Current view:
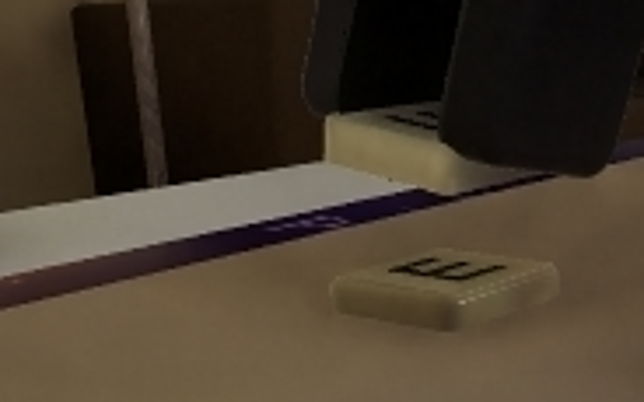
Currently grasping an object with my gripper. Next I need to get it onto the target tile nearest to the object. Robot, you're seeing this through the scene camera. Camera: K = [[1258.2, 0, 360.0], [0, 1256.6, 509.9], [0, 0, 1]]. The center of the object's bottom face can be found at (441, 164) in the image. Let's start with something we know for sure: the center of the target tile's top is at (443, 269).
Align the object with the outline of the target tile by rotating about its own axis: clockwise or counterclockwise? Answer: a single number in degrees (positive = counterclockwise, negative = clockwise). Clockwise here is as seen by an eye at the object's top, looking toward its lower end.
0.4
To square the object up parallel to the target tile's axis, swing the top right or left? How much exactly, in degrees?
5.6° left
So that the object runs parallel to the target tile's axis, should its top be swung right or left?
left
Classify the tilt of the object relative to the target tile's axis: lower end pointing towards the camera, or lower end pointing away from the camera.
away
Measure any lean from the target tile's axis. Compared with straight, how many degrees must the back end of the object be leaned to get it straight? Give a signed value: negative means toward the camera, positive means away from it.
+5.7°
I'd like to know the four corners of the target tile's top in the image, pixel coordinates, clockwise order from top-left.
(322, 276), (437, 245), (564, 261), (450, 297)
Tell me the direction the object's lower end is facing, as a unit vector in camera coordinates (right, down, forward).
[-0.03, 0.88, 0.48]
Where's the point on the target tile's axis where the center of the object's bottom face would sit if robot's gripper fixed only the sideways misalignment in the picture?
(439, 165)
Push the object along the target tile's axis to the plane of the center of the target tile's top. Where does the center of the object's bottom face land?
(444, 268)
